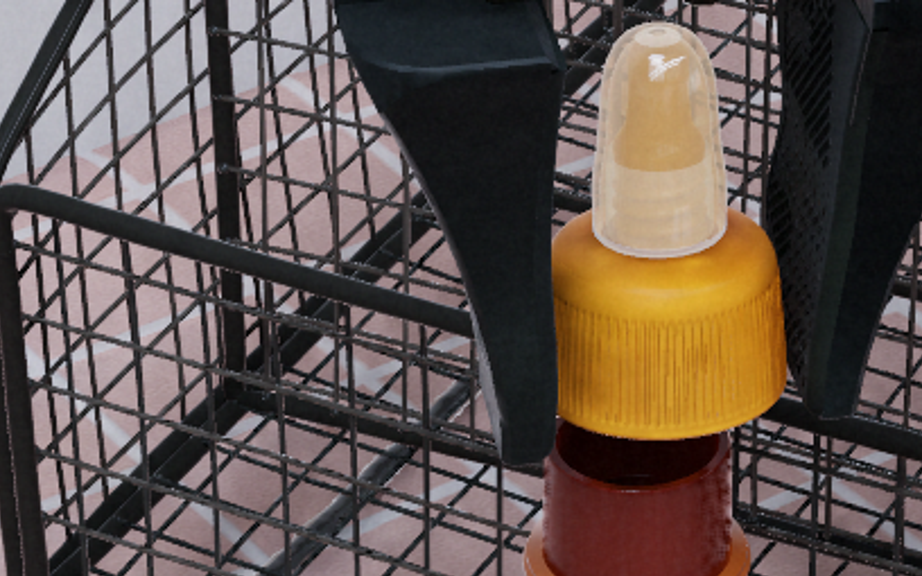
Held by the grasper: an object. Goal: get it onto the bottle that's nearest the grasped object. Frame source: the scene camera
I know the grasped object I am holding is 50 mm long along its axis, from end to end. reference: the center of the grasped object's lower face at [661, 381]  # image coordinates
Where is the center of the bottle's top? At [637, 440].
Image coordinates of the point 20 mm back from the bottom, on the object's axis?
[657, 242]
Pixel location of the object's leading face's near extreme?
[661, 442]
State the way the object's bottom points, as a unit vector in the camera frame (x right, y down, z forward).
[0.03, 0.88, 0.48]
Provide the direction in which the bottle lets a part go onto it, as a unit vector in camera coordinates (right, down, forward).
[0.01, 0.83, 0.55]
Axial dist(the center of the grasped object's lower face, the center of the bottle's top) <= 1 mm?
no
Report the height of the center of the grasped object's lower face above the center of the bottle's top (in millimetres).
12.3
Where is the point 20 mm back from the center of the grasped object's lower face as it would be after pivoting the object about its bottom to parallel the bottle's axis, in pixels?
[660, 248]
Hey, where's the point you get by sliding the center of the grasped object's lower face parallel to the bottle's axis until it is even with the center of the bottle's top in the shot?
[661, 461]
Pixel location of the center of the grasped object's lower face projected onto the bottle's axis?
[636, 360]
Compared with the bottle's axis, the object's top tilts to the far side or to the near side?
far side
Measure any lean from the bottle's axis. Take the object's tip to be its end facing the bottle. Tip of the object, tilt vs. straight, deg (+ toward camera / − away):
5°
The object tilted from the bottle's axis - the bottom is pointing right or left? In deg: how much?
1° right
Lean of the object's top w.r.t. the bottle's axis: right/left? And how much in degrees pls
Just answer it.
1° left
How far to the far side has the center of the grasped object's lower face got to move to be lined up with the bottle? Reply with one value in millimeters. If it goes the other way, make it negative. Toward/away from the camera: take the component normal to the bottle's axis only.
5.0
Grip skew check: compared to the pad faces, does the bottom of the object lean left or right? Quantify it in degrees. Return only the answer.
0°
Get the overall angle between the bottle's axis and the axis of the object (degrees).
5
